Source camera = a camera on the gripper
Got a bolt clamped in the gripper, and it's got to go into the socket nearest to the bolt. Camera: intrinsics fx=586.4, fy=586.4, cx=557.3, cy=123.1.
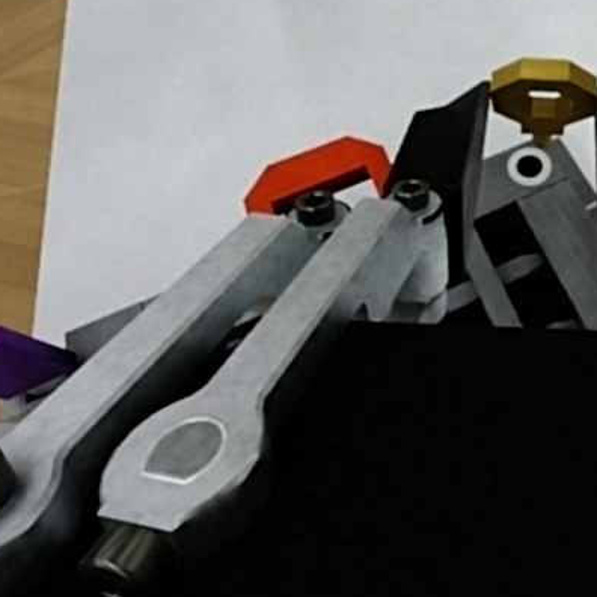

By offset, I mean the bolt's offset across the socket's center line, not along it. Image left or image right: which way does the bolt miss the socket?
Image right

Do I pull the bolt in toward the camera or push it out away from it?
Push it out away from the camera, 8.7 mm.

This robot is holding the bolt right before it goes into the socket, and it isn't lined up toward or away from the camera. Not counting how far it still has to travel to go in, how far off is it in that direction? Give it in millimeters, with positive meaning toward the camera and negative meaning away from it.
+8.7 mm

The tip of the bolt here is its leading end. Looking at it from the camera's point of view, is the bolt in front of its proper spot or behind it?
front

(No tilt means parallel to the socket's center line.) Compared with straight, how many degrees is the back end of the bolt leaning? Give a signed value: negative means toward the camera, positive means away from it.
-10.6°

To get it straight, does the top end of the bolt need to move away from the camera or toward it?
Away

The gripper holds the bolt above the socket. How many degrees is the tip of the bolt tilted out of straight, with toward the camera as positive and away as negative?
-10.6°
